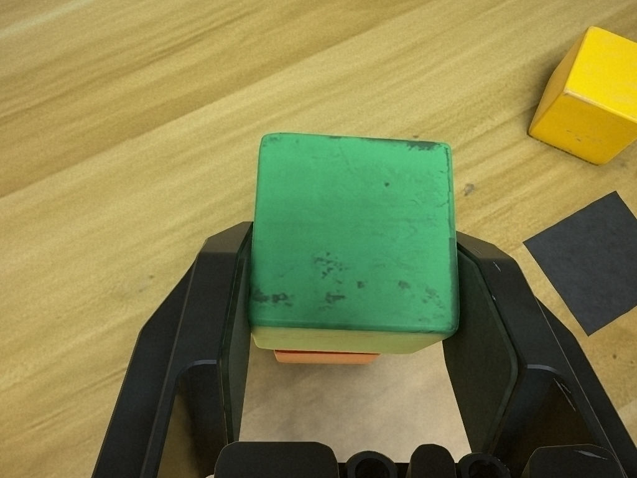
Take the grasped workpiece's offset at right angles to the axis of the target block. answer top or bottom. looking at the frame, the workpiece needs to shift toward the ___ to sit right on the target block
top
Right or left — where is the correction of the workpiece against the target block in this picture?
Right
